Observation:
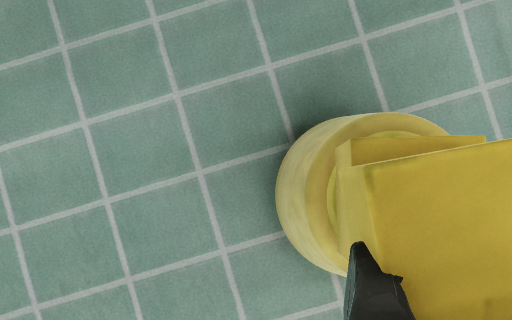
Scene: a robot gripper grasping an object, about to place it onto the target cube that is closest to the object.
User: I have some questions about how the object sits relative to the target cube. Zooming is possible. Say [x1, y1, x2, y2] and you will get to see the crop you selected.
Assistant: [202, 10, 512, 320]
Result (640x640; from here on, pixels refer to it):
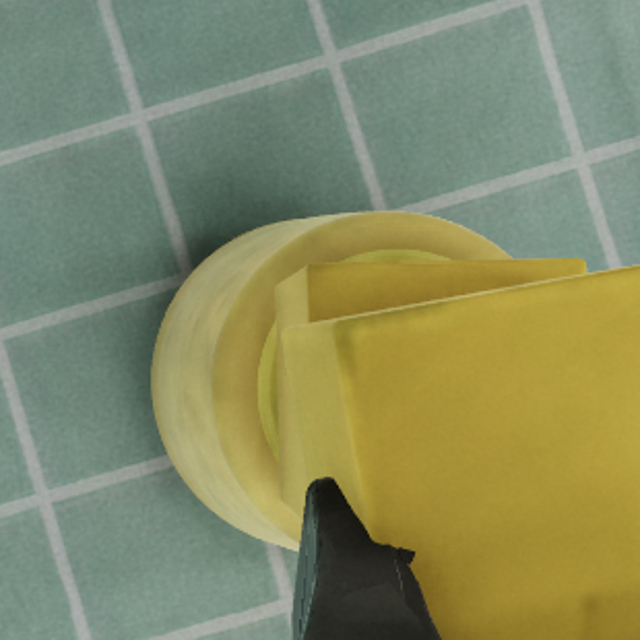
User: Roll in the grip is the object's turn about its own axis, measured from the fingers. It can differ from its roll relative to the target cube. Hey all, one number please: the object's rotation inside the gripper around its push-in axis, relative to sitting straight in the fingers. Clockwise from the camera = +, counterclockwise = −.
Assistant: -12°
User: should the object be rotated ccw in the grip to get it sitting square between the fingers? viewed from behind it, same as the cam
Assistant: no
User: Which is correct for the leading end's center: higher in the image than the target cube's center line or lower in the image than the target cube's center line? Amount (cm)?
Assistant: lower, 0.55 cm
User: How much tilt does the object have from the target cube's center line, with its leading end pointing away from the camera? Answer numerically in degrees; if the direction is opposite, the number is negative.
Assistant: -1
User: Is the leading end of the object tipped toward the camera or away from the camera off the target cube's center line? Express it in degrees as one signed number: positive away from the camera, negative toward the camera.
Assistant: -1
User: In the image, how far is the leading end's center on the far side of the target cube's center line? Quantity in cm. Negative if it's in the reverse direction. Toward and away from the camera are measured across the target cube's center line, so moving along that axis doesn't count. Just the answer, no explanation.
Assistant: -0.05
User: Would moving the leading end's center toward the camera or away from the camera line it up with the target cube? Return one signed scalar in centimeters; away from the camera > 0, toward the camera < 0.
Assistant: +0.05
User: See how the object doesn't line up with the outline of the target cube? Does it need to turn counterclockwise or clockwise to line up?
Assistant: clockwise
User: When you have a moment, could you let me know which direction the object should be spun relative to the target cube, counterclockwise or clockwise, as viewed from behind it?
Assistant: Clockwise
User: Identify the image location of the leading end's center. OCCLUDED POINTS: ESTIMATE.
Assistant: (444,441)
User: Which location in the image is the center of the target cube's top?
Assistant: (451,397)
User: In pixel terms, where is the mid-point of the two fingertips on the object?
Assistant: (504,549)
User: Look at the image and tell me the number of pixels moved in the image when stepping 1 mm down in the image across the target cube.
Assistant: 8.1
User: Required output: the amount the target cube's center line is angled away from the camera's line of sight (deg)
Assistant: 15°
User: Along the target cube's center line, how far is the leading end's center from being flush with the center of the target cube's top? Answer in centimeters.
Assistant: 0.16 cm
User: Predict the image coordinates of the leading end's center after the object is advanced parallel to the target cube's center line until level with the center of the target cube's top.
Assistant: (440,440)
